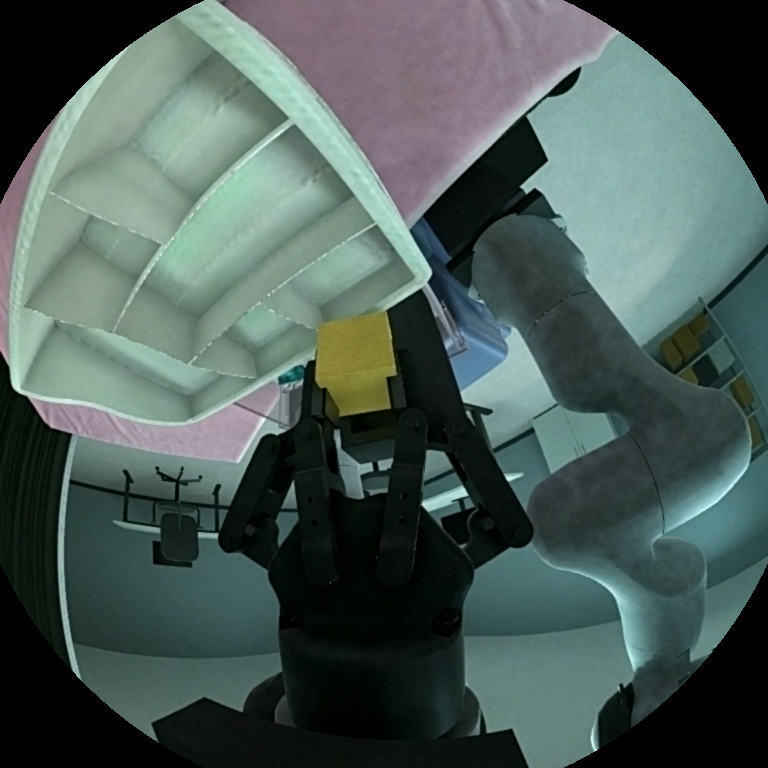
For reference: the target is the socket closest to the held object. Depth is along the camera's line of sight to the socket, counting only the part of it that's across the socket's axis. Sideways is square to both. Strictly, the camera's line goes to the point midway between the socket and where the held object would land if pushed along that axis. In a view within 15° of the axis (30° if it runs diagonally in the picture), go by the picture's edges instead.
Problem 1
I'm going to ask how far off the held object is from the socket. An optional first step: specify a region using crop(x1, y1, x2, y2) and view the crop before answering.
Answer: crop(290, 330, 440, 480)
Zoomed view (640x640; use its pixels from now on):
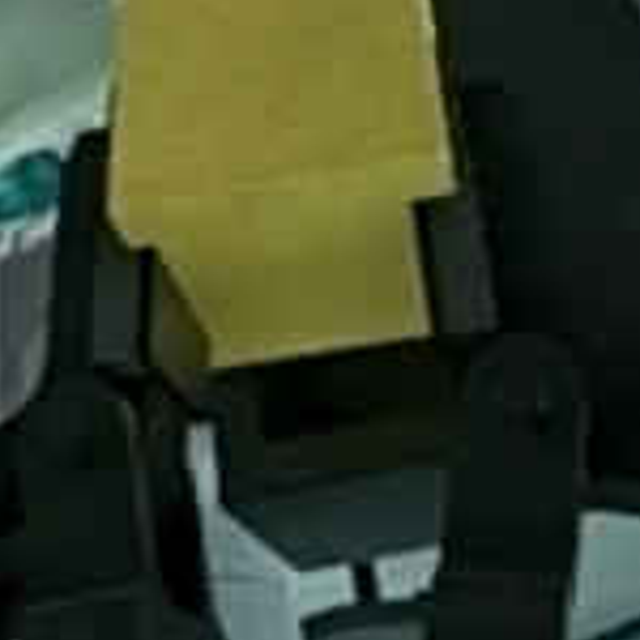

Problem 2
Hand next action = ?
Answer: Tilt the held object's tail end 5° left, pivoting on its leading end. Twist it 2° counterclockwise, as seen from its tail end. Then slide it straight in.

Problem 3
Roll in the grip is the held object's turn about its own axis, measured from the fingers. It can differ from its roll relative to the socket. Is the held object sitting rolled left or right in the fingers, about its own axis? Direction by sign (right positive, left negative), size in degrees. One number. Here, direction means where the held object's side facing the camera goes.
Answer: 4

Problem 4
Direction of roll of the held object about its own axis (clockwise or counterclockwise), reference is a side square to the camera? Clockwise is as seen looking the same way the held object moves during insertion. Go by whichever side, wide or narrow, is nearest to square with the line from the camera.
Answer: Clockwise
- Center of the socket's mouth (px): (372, 299)
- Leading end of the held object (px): (331, 231)
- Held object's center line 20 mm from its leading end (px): (298, 139)
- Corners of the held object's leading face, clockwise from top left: (201, 149), (448, 104), (483, 326), (204, 371)
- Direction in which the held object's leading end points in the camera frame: [0.15, 0.54, 0.83]
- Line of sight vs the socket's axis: 30°
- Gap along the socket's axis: 20.0 mm
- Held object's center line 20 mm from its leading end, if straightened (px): (287, 149)
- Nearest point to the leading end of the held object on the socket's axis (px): (335, 232)
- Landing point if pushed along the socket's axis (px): (368, 298)
